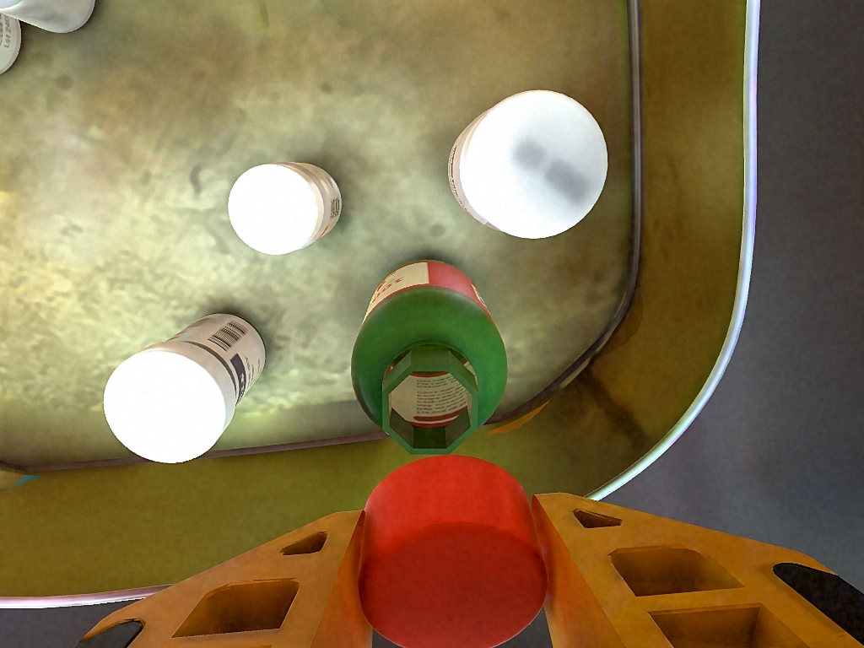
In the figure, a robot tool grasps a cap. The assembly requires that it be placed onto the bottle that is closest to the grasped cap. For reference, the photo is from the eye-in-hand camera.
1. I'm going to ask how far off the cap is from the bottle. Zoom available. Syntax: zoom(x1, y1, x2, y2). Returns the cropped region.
zoom(230, 278, 600, 648)
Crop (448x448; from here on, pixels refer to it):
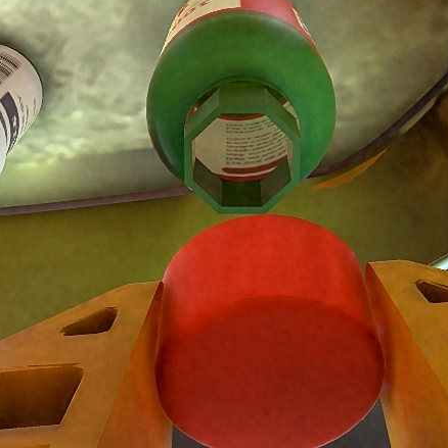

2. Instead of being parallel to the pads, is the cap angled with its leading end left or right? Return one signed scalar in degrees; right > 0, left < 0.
0

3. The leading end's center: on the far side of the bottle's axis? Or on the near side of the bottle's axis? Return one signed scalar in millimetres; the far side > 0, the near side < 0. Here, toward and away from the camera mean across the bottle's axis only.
5.1

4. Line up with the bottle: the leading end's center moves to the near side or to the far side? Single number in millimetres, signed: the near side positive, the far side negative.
5.1

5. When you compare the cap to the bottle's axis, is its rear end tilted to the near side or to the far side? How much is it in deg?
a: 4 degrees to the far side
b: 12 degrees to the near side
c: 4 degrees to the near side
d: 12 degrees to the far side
d

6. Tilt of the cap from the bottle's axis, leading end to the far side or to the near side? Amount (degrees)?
near side, 12 degrees

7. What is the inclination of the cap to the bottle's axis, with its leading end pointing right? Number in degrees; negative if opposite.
0
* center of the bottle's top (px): (241, 161)
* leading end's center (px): (262, 292)
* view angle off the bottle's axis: 23 degrees
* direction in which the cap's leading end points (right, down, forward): [-0.04, -0.44, 0.90]
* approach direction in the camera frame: [-0.02, -0.25, 0.97]
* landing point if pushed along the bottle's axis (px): (254, 186)
